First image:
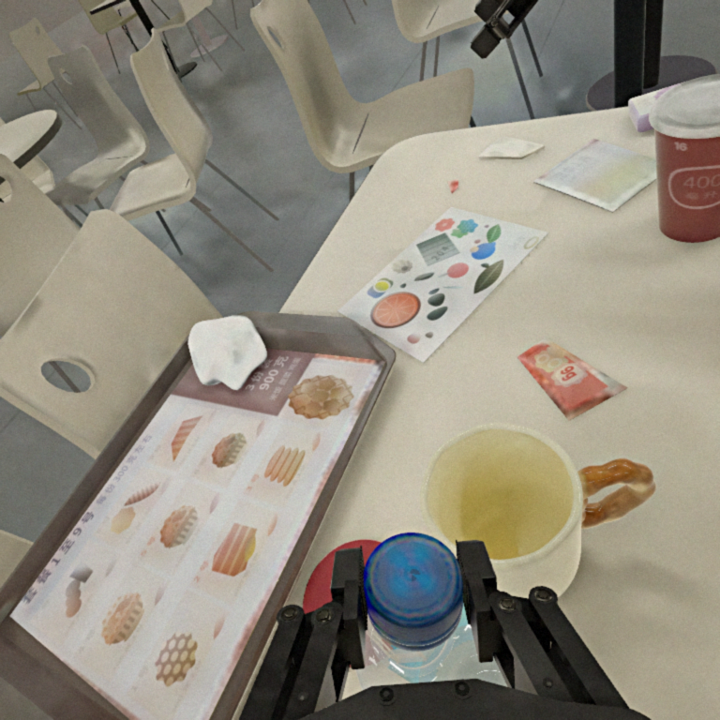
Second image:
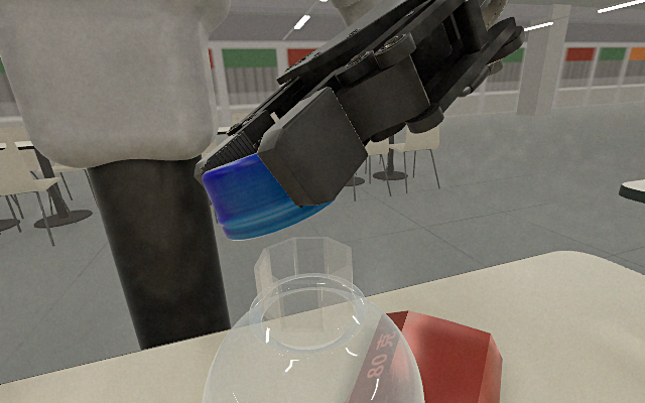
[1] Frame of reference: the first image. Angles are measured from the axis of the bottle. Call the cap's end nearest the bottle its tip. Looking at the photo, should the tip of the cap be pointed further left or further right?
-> It should be pointed further right.
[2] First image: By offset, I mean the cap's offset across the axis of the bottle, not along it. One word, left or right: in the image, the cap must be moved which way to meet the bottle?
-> left
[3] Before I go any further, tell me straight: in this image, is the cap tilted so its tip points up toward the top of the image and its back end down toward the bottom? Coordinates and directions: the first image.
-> No
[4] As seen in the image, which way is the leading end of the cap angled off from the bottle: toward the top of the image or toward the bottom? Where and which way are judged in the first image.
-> bottom
